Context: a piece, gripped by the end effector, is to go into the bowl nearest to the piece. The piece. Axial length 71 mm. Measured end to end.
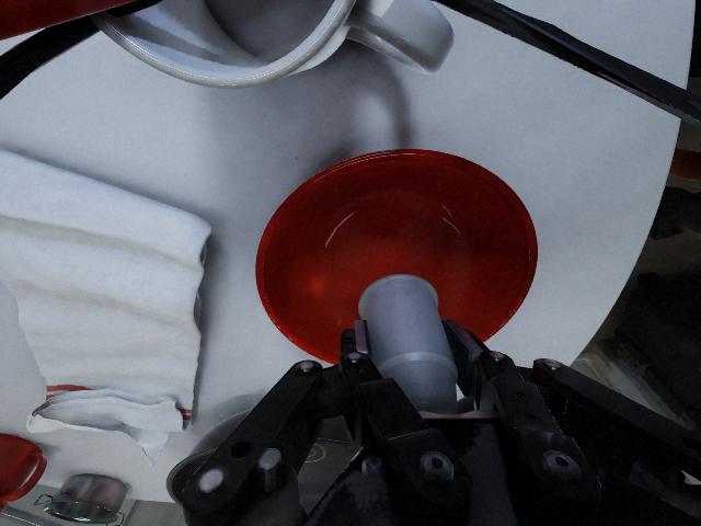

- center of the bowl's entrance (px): (394, 290)
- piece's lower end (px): (397, 303)
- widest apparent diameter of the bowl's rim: 267 px
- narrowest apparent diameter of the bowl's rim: 206 px
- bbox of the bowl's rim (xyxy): [263, 160, 529, 369]
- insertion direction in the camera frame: [-0.01, -0.57, 0.82]
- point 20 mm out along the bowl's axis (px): (399, 315)
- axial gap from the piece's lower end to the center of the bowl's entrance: 4.5 mm
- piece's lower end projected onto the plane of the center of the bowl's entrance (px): (396, 298)

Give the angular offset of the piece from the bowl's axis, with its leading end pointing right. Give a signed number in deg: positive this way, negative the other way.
-1

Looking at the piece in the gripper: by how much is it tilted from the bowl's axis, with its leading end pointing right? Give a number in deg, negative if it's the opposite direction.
-1

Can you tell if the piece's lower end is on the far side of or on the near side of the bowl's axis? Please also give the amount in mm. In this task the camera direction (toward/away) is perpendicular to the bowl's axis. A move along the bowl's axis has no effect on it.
far side, 6.5 mm
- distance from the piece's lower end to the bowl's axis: 6.5 mm
